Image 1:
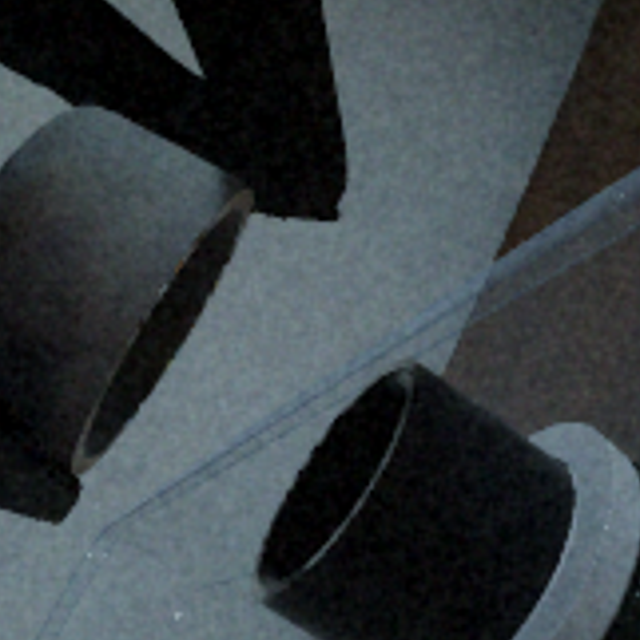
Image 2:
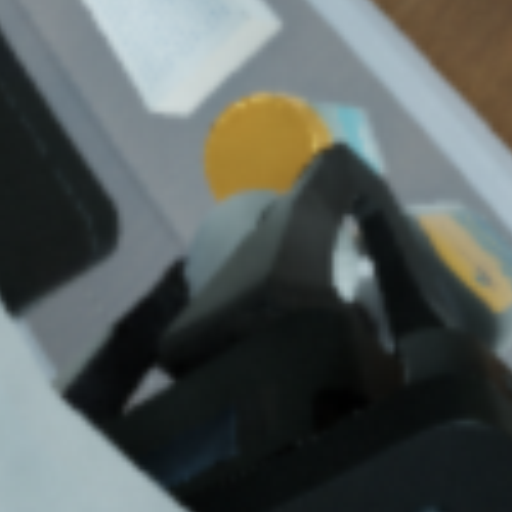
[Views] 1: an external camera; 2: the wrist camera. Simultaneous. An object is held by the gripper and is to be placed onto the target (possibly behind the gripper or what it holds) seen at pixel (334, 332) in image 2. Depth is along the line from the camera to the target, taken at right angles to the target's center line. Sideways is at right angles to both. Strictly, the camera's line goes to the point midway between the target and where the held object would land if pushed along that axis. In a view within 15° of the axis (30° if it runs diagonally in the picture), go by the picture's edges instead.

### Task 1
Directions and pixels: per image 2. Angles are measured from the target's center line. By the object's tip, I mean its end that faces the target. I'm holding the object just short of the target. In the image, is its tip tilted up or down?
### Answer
Down

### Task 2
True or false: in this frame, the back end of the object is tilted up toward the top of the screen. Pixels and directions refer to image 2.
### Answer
True

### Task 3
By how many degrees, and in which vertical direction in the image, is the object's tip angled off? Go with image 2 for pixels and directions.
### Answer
11° down

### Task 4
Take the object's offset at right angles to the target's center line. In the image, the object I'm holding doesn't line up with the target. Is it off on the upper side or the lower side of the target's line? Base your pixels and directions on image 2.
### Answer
upper

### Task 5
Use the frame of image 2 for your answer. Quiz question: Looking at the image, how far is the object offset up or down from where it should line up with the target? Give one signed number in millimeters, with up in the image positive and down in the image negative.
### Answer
+15.0 mm
